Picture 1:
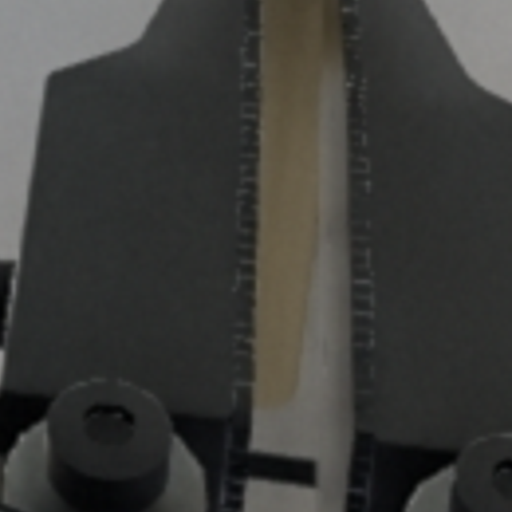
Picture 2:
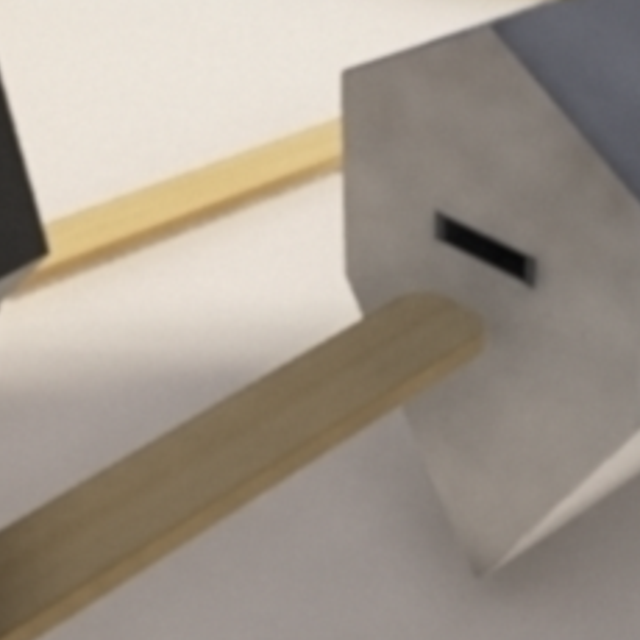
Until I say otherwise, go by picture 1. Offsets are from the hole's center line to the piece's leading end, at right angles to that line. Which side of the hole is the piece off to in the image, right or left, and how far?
Left, 5.0 mm
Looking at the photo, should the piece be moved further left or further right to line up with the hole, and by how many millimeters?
Further right, 5.0 mm
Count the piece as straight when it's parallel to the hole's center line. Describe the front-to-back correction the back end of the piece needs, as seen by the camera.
Leaning toward the camera
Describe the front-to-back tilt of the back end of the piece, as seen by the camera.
Leaning away from the camera
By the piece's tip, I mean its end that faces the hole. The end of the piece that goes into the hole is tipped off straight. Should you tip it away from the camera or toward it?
away
